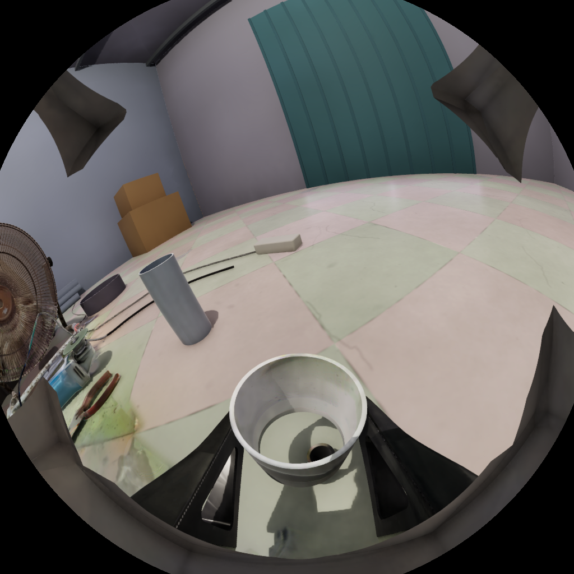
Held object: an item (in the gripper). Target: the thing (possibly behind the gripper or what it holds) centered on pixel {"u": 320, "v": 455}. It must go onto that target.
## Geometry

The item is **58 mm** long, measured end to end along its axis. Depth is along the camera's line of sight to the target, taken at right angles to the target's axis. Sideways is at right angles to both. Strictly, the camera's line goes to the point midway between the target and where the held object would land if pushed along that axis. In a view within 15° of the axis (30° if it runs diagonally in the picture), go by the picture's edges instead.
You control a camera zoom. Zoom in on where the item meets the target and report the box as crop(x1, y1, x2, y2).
crop(240, 380, 370, 510)
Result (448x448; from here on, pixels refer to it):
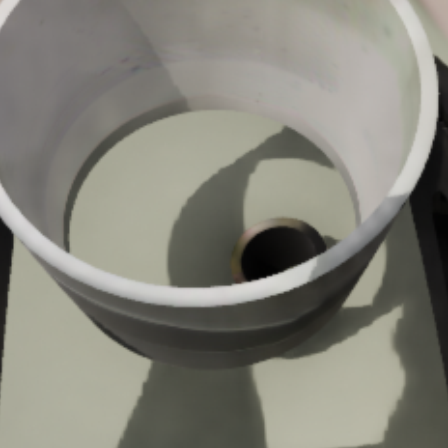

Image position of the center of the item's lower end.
(212, 228)

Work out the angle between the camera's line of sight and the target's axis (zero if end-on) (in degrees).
16°

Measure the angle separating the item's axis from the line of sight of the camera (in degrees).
18°

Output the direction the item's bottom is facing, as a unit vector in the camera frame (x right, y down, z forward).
[0.08, 0.87, 0.49]

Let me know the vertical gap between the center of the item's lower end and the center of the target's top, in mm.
13 mm

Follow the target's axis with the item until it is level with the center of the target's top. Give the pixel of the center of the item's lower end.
(227, 245)

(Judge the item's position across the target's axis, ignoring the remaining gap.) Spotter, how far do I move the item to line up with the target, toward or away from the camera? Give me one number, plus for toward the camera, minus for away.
+8 mm

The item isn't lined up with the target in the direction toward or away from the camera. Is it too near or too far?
Too far
